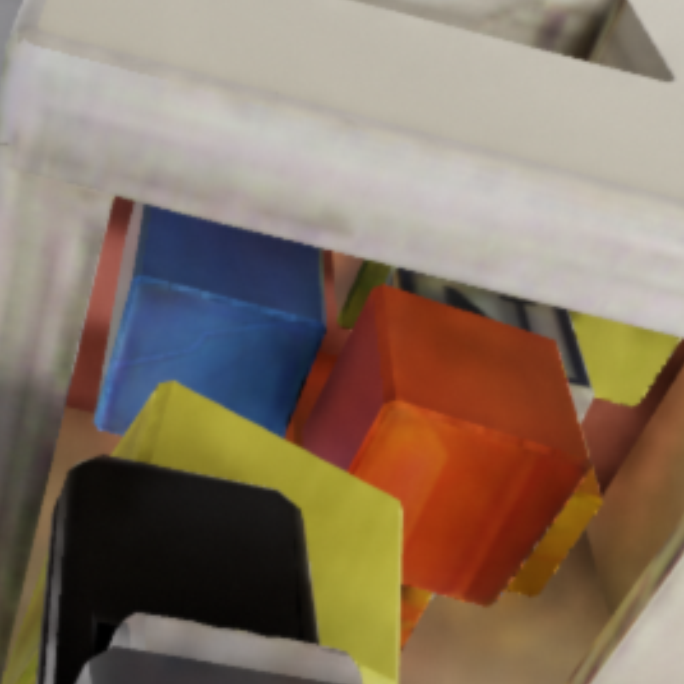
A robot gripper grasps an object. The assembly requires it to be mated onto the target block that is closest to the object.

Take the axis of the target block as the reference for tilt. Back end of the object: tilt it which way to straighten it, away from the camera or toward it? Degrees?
Away from the camera, 2°

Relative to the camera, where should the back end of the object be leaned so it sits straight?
Away from the camera

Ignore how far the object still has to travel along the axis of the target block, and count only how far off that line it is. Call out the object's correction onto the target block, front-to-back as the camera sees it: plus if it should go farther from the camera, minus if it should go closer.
+16.3 mm

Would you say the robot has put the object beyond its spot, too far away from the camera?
No

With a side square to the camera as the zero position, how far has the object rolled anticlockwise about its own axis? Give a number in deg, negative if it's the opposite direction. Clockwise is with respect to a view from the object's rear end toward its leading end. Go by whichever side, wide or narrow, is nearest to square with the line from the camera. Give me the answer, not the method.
-21

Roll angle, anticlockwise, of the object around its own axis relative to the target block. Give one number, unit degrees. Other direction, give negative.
-13

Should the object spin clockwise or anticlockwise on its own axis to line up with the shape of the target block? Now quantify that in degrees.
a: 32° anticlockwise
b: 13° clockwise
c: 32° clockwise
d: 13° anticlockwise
d
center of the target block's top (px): (205, 381)
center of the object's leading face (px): (219, 526)
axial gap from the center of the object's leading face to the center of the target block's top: 49.7 mm
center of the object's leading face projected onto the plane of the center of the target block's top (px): (231, 289)
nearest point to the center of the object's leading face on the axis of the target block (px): (189, 624)
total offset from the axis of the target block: 16.6 mm
